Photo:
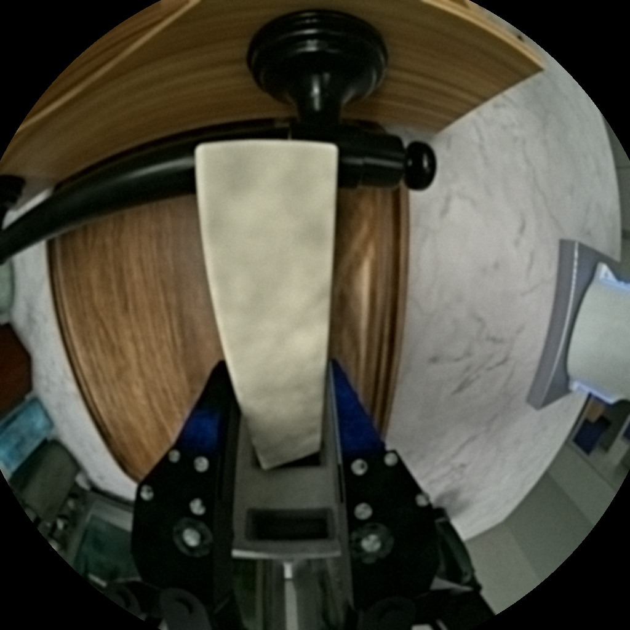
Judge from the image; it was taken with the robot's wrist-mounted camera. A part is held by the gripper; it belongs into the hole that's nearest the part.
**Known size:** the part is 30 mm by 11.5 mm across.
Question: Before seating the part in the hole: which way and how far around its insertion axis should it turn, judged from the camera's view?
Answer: clockwise 21°

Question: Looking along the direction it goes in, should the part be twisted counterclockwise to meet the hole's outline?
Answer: No.

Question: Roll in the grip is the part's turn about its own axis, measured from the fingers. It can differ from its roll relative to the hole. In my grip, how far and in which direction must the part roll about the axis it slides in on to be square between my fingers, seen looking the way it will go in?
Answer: 22° clockwise

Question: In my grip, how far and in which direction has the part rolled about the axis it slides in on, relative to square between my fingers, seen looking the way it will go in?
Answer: 22° counterclockwise

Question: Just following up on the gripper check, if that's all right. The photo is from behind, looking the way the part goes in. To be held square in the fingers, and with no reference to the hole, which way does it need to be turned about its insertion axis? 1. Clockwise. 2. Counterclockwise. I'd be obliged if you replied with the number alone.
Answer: 1

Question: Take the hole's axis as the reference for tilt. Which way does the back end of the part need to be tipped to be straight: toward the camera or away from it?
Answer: The back end needs to be tipped away from the camera.

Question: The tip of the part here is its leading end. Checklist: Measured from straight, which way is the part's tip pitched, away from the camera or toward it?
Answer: The tip is pitched 4° away from the camera.
